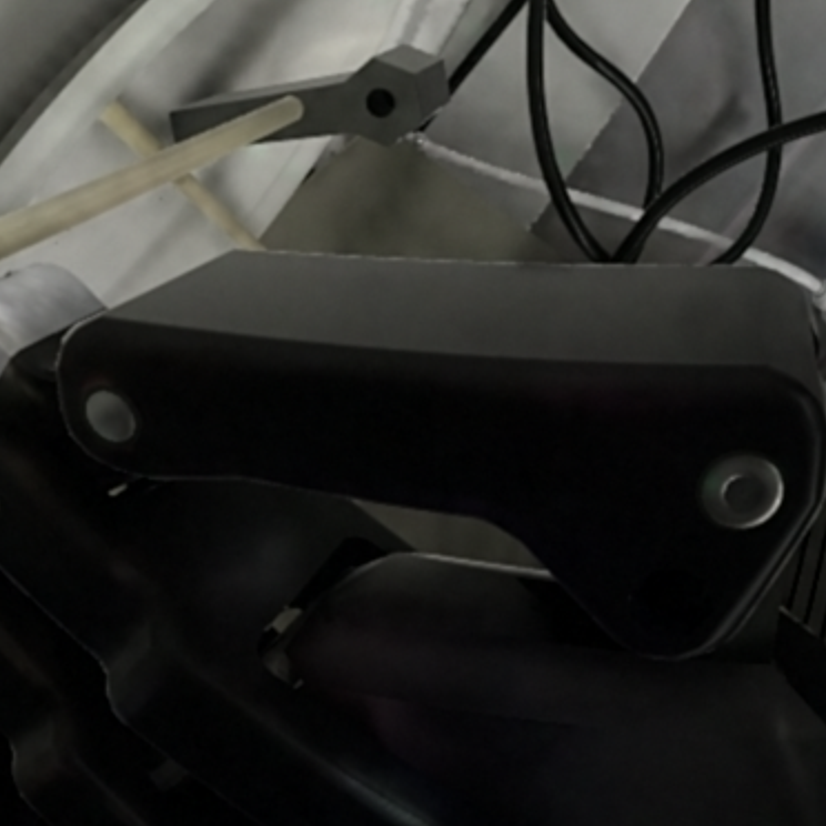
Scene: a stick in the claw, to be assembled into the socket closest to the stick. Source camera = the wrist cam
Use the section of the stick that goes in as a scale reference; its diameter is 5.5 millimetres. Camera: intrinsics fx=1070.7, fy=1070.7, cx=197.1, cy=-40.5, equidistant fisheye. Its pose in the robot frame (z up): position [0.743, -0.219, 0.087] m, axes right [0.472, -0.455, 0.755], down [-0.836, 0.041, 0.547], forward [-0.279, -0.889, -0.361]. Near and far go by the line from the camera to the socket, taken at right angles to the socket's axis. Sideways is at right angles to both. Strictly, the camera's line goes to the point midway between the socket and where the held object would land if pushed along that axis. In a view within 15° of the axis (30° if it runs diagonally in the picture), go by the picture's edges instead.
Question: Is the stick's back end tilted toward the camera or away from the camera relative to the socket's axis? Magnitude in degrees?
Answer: 0°
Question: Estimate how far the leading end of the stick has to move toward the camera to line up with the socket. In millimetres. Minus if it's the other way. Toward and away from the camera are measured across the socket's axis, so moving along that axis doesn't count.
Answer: 8.9
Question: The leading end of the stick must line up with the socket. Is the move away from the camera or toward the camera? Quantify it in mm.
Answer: Toward, 8.9 mm
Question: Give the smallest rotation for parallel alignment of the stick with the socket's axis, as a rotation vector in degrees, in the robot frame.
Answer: [0, 0, -1]
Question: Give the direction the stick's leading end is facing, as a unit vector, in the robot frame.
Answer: [0.01, -1.00, 0.00]
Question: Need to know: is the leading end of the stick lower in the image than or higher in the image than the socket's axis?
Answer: Higher
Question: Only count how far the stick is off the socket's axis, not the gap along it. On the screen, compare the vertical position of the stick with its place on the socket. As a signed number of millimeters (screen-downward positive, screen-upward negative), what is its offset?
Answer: -7.9 mm
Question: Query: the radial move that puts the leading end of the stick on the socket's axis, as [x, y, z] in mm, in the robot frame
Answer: [3.9, 0.0, 11.2]
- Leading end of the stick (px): [292, 108]
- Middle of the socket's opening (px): [380, 102]
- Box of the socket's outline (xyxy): [365, 87, 394, 118]
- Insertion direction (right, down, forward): [0.46, -0.04, 0.89]
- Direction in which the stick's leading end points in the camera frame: [0.46, -0.05, 0.89]
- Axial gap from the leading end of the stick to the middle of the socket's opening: 28.1 mm
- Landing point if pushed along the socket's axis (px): [335, 89]
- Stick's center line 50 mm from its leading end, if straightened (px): [187, 154]
